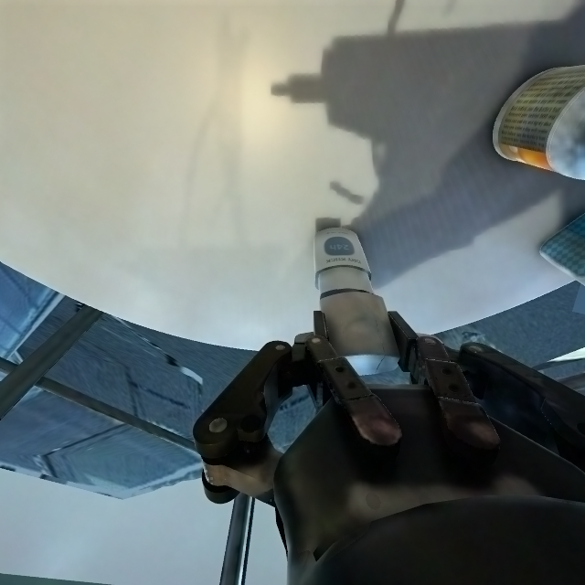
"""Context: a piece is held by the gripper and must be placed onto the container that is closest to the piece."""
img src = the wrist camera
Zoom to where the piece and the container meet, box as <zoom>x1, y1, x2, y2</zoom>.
<zoom>310, 270, 450, 410</zoom>
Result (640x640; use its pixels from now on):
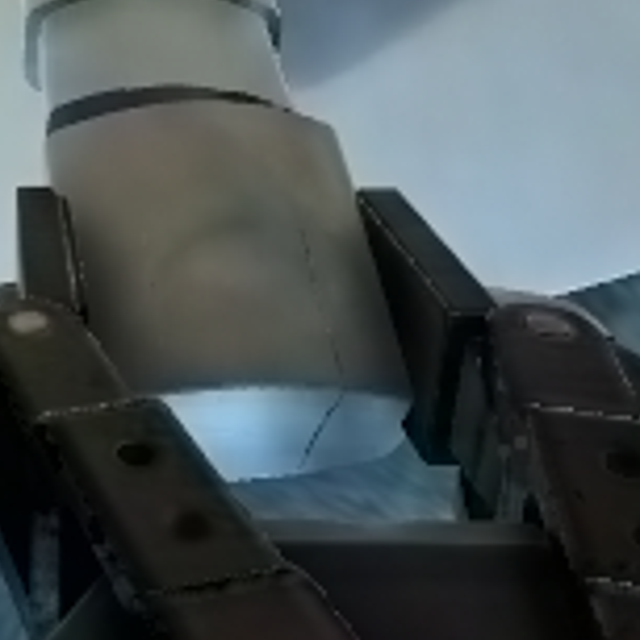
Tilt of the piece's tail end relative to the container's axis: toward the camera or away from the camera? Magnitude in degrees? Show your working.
Leading end at [183, 162]
30 mm back along its center line: [215, 332]
If it were straight, that would be at [213, 307]
The difference has a component of 27.7 px away from the camera
At about 4.81 px/mm, that's 27.7 / 4.81 = 5.8 mm
Its tail end leans asin(5.8 / 30) = 11° that way, so its leading end points toward the camera
=> Away, 11 degrees
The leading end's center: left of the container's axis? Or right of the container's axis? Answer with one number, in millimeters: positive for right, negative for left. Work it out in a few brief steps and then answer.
Leading end at [183, 162], container at [168, 147]
Gap along the axis ≈ 4.1 mm
Pushed straight on, it lands at [180, 146]
Its miss has a component of 11.6 px right
Scale that way ≈ 6.42 px/mm
Offset = 11.6 / 6.42 = 1.8 mm
=> 1.8
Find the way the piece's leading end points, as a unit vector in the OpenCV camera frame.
[0.01, -0.75, 0.66]
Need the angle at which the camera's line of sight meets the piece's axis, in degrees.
53 degrees
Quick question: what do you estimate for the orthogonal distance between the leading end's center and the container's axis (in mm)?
1.8 mm
